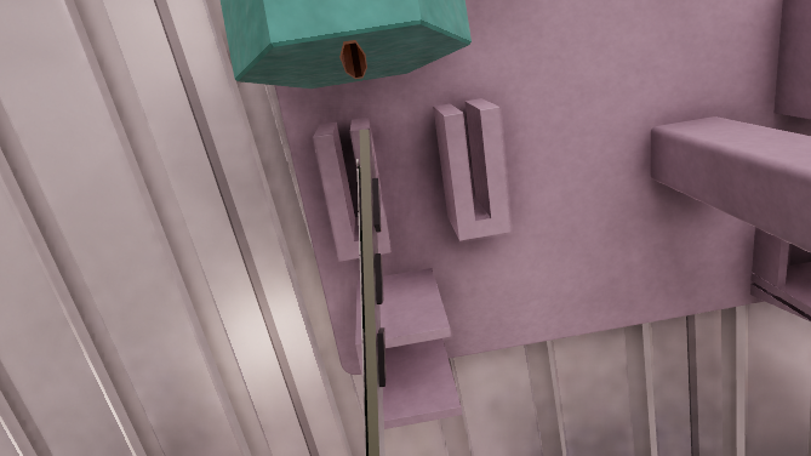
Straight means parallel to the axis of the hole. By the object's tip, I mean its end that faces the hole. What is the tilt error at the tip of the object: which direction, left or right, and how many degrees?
Right, 8°

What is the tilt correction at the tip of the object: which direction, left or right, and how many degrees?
Left, 8°

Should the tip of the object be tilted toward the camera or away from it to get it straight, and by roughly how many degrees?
Toward the camera, 13°

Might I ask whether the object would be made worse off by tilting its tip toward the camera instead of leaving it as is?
No

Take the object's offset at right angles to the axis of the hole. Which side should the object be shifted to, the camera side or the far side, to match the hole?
The far side, 6.9 mm.
